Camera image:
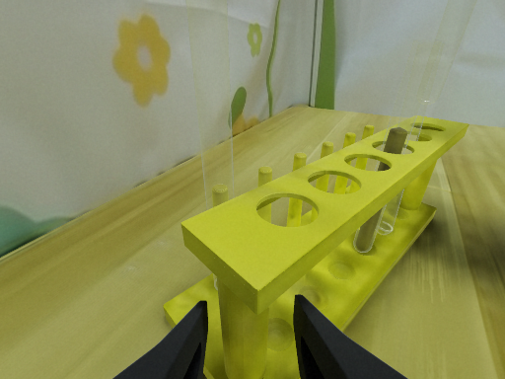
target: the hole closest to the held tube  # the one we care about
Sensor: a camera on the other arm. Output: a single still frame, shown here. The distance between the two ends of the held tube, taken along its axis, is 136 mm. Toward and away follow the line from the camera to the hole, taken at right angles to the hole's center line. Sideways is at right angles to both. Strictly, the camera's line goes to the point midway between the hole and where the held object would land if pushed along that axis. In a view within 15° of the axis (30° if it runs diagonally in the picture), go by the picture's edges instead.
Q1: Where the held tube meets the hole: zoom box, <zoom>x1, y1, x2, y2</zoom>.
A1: <zoom>340, 10, 500, 170</zoom>
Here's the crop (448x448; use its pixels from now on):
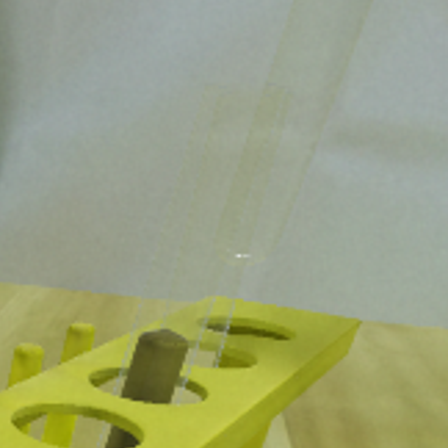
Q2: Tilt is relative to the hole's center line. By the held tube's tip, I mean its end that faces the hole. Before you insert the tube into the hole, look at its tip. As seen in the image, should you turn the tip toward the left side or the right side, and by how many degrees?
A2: The right side, 2 degrees
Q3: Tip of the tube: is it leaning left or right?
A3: Left.
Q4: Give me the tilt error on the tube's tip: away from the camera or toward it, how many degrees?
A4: Away from the camera, 6°
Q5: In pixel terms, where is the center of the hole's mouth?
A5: [245, 327]
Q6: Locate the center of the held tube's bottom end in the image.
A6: [236, 265]
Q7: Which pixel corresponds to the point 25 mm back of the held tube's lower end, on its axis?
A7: [274, 159]
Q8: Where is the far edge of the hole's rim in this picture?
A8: [247, 317]
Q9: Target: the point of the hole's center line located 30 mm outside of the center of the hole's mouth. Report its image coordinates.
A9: [286, 205]
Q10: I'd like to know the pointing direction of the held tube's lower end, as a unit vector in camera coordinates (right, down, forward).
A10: [0.03, 0.81, 0.58]
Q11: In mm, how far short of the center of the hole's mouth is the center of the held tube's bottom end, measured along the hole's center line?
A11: 15 mm
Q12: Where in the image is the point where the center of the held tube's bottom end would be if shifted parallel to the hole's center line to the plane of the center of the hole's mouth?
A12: [217, 324]
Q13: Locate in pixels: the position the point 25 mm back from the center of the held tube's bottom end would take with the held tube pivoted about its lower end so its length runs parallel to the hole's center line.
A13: [270, 158]
